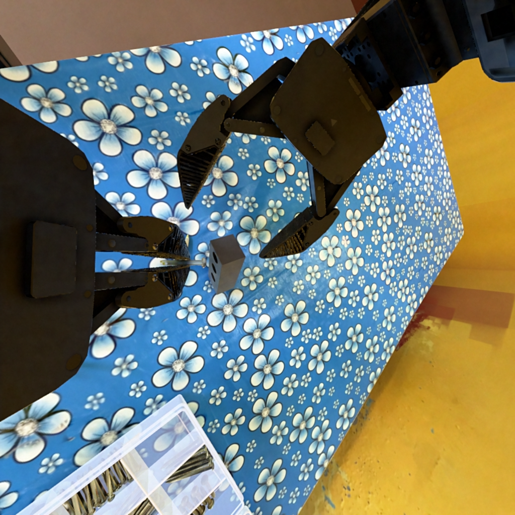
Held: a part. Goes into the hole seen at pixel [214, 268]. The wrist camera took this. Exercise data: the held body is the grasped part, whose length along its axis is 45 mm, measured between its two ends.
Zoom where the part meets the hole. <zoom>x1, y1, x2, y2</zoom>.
<zoom>130, 210, 230, 310</zoom>
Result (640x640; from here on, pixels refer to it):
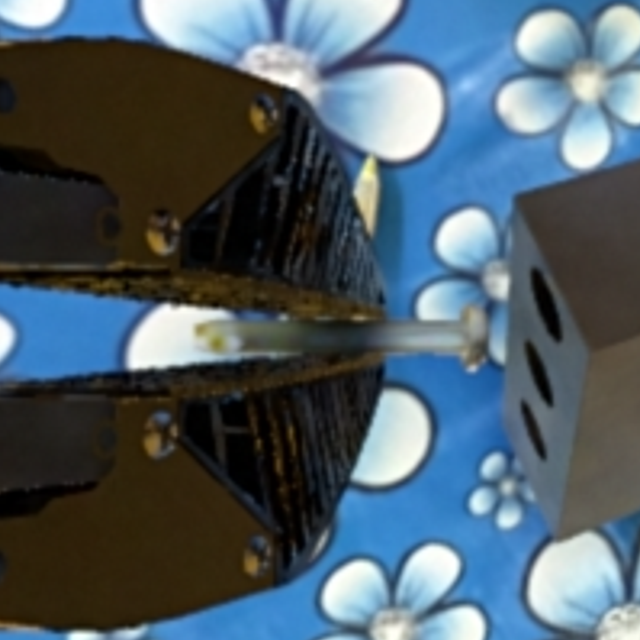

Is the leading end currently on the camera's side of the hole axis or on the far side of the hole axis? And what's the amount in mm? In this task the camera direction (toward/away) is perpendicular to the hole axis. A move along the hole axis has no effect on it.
Hard to tell from this view: somewhere between 4.0 mm to the camera's side and 8.0 mm to the far side. I'd look again from closer, or from another side.

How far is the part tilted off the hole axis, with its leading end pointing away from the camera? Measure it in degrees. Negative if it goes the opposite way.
7

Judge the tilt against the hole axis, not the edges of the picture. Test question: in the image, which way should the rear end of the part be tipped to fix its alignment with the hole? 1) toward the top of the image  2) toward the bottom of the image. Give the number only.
2

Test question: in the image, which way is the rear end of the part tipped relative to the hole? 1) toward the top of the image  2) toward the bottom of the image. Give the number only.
1

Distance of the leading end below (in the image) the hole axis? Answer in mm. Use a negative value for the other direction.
-9.2

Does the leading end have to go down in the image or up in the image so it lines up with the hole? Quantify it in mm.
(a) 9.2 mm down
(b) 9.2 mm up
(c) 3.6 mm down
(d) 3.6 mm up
a
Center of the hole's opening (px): [538, 373]
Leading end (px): [486, 336]
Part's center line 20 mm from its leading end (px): [365, 336]
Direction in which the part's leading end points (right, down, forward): [0.85, 0.01, 0.52]
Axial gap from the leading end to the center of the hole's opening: 6.3 mm
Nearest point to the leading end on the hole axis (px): [504, 385]
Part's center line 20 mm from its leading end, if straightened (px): [370, 375]
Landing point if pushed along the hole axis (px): [520, 324]
